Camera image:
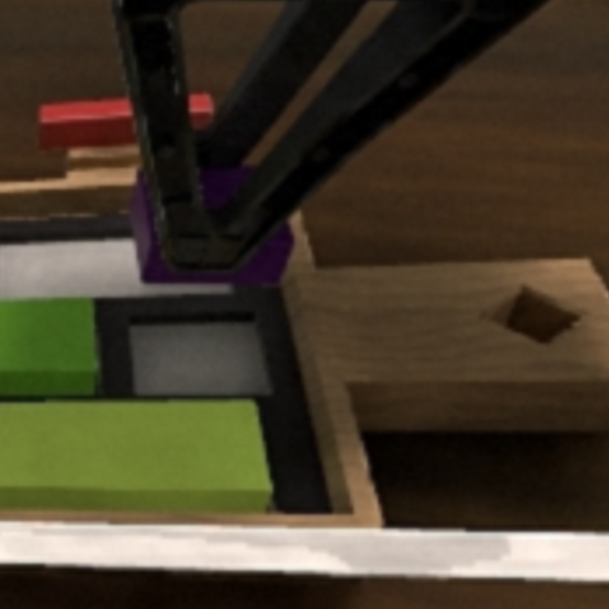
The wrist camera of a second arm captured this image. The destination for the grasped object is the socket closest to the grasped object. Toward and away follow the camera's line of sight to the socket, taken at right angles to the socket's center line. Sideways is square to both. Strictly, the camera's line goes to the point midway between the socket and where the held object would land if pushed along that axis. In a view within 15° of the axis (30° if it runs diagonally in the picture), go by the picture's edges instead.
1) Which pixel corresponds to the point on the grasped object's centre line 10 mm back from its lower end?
[212, 205]
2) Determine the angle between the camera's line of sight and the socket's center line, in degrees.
49
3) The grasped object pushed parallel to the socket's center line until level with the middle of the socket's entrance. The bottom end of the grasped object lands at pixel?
[177, 368]
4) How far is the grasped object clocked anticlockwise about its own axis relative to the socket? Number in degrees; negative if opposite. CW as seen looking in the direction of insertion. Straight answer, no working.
2
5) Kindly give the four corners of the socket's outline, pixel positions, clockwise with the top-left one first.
[127, 314], [256, 310], [273, 394], [135, 395]
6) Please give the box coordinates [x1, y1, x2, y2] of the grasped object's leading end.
[127, 208, 280, 286]
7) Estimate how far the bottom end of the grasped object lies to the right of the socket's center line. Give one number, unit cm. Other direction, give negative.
-0.4
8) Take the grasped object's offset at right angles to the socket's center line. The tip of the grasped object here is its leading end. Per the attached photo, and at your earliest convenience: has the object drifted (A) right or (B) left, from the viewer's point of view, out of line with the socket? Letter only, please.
B
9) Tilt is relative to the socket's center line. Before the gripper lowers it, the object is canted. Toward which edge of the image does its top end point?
Right
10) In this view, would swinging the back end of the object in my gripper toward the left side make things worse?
No
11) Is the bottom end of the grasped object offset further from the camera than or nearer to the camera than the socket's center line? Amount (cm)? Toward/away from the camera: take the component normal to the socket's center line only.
0.7 cm nearer
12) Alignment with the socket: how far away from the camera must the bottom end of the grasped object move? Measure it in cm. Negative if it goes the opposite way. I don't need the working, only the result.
0.7
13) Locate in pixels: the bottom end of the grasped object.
[200, 245]
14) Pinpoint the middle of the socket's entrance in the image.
[197, 352]
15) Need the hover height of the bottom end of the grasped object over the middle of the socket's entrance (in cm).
3.5
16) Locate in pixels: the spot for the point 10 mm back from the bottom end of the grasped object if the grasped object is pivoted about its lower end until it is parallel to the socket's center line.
[207, 205]
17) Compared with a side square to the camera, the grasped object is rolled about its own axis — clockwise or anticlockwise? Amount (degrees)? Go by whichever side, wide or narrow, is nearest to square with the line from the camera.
17° anticlockwise
